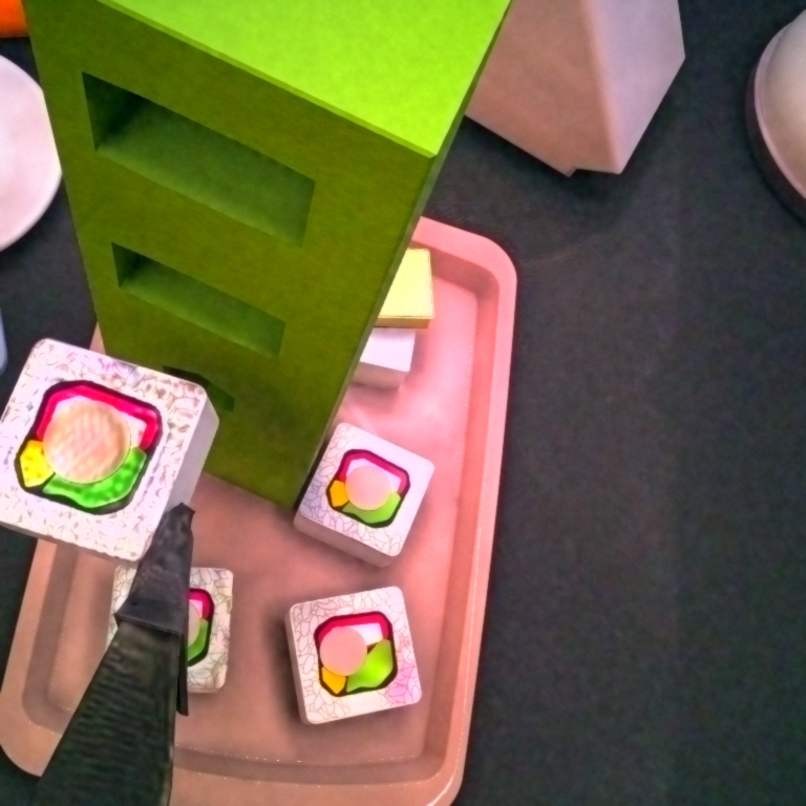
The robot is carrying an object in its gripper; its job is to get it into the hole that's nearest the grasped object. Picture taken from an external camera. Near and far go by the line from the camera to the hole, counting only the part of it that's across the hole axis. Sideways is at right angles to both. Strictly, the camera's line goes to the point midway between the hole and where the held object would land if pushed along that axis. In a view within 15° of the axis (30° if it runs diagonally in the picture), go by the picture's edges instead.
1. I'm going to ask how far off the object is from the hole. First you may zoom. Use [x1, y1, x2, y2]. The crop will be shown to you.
[0, 120, 470, 590]
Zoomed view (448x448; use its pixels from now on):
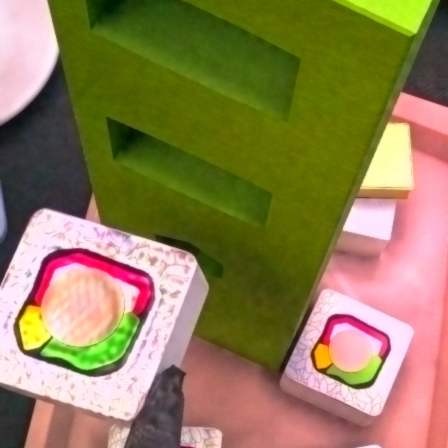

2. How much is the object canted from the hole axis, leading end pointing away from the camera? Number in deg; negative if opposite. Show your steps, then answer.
If it were straight, the object would be seen about 74° from end-on
It's seen about 77° from end-on
Its tail end leans 77 - 74 = 3° farther from the camera, so its leading end points closer to the camera
=> -3

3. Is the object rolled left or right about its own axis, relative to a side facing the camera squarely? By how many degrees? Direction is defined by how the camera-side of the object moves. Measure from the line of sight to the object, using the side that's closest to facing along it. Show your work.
Across its leading end, its midline runs from [51, 220] to [205, 267]
Square to the camera, that would run from [48, 212] to [204, 273]
So it's rolled about 18° left
=> left, 18°

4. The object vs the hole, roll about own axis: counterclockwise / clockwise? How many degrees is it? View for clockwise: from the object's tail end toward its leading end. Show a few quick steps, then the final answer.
Across its leading end, its midline runs from [51, 220] to [205, 267]
Matched to the hole, that would run from [49, 216] to [205, 270]
So it's rolled about 7° counterclockwise
=> counterclockwise, 7°

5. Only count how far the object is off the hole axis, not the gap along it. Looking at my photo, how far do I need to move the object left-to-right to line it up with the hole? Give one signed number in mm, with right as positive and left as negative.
+4.5 mm

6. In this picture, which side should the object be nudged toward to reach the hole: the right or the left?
It should be nudged toward the right.

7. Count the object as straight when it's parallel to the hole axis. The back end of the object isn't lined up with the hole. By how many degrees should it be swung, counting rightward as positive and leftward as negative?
-7°

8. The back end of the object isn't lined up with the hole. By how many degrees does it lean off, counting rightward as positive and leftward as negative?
+7°

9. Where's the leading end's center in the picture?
[128, 243]

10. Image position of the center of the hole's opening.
[189, 176]

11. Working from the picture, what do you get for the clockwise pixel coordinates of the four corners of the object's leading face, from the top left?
[38, 204], [198, 254], [210, 280], [64, 234]

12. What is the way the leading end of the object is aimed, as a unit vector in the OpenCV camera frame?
[0.29, -0.91, 0.28]

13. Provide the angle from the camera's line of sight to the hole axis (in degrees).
68°

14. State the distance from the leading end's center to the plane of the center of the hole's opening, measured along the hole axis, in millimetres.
20.7 mm

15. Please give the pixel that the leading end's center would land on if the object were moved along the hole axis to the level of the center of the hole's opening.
[170, 168]

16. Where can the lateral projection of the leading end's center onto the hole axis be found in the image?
[147, 252]
